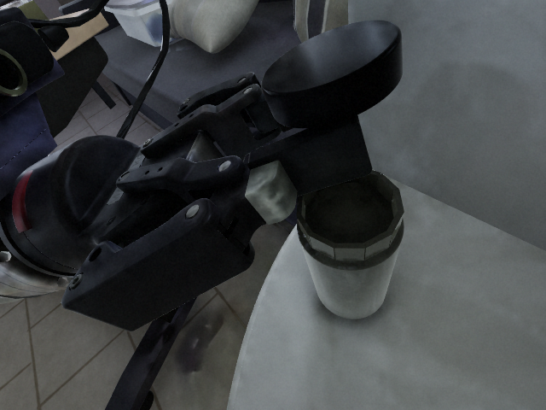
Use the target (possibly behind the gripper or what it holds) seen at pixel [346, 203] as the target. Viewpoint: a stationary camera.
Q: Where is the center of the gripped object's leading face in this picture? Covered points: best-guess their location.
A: (331, 89)
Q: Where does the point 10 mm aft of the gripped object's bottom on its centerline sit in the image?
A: (324, 60)
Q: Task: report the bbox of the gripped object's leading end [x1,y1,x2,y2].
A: [272, 55, 402, 129]
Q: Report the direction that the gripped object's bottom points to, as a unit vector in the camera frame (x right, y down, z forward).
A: [0.38, 0.63, 0.68]
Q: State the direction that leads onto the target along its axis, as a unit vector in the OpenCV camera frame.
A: [0.25, 0.59, 0.77]
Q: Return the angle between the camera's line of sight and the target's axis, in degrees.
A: 36.5°
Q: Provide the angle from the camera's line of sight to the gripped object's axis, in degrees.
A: 64.8°
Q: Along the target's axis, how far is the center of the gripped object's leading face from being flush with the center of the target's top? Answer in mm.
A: 31 mm
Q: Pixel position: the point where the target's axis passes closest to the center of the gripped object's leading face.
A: (343, 139)
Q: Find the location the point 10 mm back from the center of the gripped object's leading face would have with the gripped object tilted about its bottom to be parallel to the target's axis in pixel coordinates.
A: (329, 60)
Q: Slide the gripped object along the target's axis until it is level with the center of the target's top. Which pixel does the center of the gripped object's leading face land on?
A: (336, 153)
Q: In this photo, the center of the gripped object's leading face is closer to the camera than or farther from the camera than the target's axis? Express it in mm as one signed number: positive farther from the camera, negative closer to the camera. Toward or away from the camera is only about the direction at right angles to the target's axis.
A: 28
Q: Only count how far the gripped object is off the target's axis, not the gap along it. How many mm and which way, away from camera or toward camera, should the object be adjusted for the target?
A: 28 mm toward the camera.
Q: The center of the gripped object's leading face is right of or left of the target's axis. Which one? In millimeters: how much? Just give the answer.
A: Left, 3 mm
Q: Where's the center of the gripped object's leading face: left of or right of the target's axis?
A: Left
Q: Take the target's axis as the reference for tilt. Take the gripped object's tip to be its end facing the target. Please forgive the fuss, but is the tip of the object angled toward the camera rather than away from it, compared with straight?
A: Yes
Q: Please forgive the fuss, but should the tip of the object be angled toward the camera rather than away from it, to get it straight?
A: No
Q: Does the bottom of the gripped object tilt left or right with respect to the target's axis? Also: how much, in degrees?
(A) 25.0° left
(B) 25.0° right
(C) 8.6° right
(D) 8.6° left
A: C
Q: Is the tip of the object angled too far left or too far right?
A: Too far right
